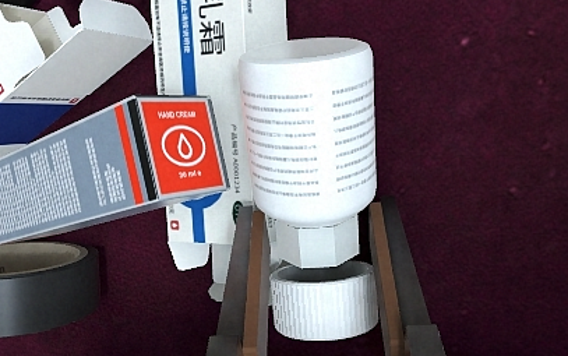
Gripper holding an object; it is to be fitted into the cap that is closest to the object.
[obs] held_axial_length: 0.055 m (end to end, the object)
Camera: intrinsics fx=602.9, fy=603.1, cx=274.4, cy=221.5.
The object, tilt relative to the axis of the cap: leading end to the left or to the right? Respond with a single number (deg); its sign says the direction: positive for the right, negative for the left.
0
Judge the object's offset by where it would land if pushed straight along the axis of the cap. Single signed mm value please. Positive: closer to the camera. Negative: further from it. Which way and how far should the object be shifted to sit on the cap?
4
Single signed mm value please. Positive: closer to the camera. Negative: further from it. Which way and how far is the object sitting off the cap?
-4
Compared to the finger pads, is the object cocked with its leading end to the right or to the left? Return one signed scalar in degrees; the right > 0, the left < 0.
0
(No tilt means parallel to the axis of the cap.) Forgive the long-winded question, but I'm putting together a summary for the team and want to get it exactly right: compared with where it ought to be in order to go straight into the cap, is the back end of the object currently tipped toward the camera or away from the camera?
Toward
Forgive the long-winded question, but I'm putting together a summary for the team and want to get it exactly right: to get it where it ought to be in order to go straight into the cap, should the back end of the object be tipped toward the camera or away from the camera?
Away
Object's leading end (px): (318, 247)
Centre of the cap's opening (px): (322, 270)
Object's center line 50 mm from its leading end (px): (305, 69)
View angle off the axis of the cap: 77 deg
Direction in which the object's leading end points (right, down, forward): [0.10, 0.90, 0.42]
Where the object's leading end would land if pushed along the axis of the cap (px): (320, 267)
